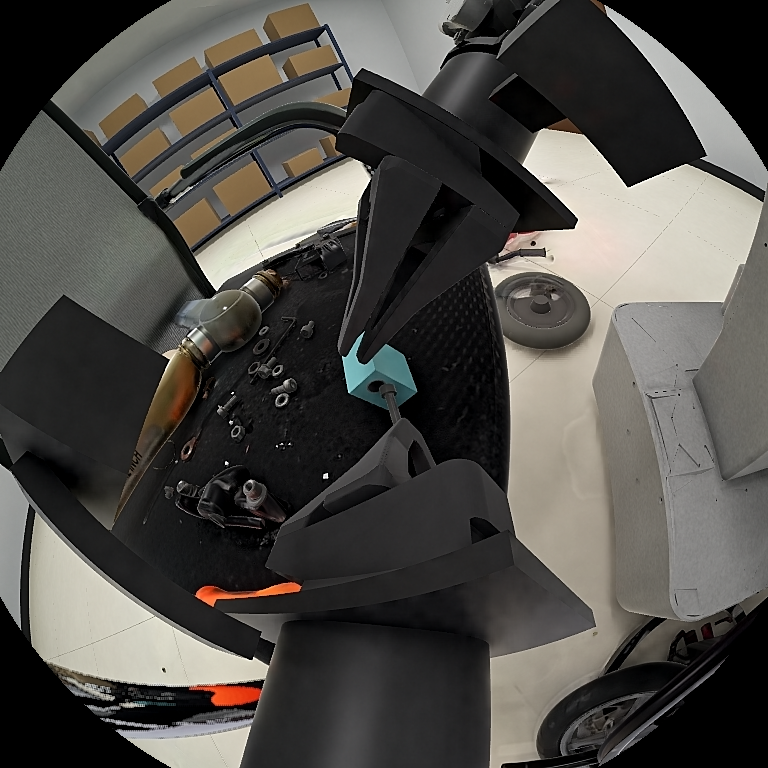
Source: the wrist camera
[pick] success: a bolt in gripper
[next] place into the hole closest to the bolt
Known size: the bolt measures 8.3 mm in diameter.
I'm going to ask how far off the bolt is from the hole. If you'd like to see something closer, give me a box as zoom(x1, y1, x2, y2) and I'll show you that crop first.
zoom(330, 340, 430, 440)
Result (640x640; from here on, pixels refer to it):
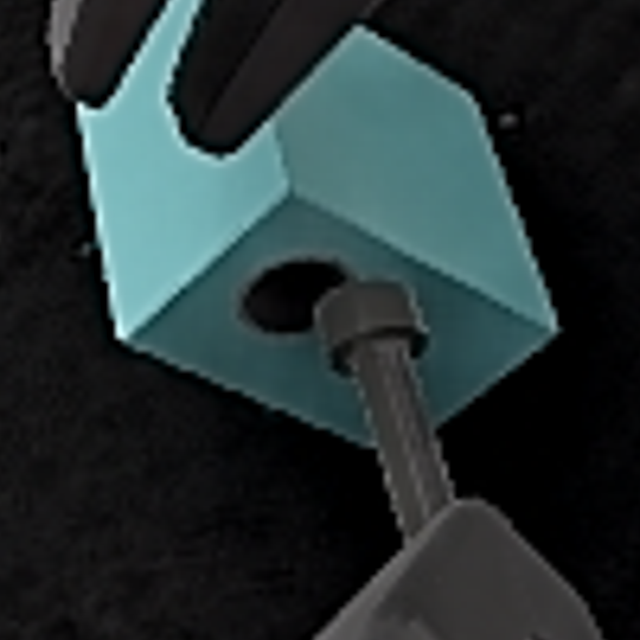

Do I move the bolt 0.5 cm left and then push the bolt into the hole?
Not yet. Swing the bolt's rear end 9° toward the camera, pivoting on its leading end. Then make that move, and push it straight in.

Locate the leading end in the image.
(361, 299)

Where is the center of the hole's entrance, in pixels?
(297, 297)

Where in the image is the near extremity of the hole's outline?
(287, 262)

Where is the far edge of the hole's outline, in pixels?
(307, 330)

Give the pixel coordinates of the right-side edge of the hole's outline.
(351, 282)

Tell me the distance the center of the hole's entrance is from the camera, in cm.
15.9 cm

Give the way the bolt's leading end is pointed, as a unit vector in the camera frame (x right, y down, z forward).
[-0.24, -0.82, 0.51]

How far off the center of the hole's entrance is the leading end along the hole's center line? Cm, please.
0.2 cm

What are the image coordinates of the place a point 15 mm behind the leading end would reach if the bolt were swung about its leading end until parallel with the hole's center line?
(403, 444)

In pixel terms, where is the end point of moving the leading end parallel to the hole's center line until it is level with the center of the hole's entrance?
(355, 279)
